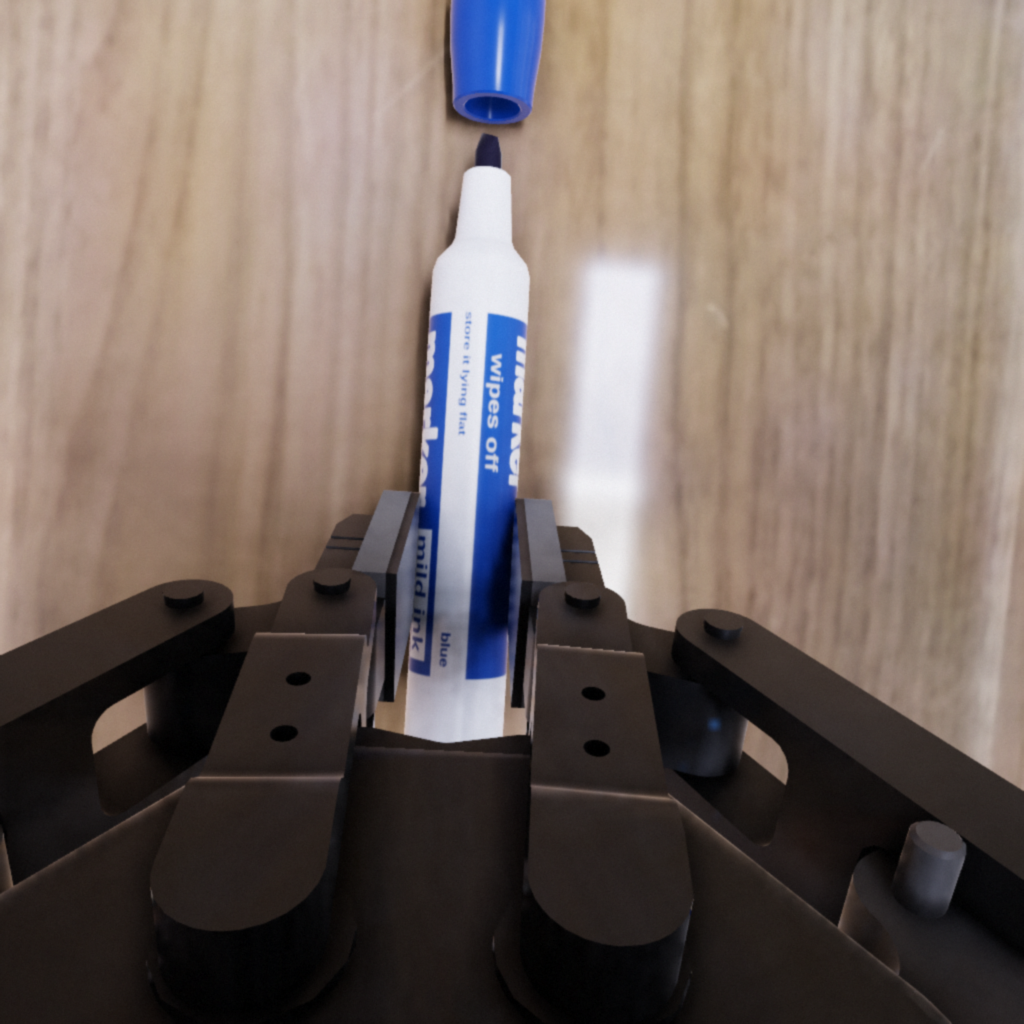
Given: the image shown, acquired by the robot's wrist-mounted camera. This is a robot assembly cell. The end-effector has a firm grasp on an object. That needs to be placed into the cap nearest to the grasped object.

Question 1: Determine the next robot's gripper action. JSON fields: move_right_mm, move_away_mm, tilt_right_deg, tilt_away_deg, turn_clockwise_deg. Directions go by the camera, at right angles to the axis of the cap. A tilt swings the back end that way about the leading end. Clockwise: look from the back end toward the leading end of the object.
{"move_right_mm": 0.8, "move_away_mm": 5.8, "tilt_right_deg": 0, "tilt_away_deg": 4, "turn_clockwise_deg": 0}
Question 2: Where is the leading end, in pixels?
(487, 130)
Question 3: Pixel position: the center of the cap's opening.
(492, 109)
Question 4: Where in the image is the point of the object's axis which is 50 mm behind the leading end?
(470, 397)
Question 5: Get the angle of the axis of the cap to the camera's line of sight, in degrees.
68.2°
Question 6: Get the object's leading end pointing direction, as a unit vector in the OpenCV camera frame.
[0.06, -1.00, 0.01]
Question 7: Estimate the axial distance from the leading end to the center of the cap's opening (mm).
6 mm
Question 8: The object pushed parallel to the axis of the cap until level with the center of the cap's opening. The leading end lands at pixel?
(489, 96)
